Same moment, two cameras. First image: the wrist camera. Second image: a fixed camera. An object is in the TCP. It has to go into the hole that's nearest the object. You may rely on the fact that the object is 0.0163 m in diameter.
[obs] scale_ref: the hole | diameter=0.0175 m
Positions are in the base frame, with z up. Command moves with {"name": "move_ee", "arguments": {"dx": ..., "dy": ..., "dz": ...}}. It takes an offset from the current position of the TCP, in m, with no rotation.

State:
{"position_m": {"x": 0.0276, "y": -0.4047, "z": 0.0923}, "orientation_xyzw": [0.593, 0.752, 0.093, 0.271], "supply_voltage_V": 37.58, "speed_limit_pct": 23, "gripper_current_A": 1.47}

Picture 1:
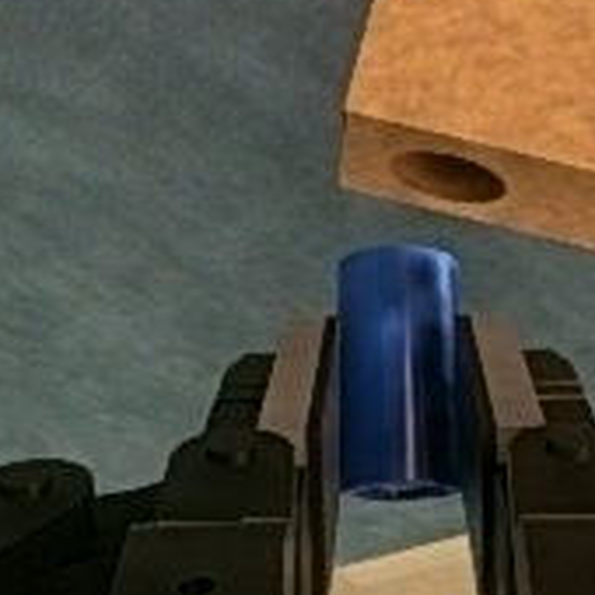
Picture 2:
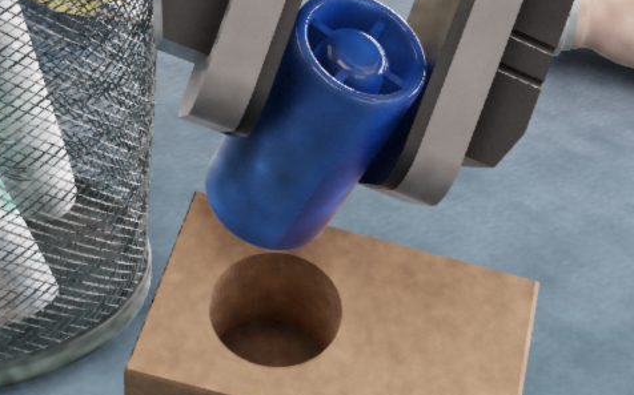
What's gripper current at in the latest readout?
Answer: 1.47 A

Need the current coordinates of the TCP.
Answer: {"x": 0.0276, "y": -0.4047, "z": 0.0923}
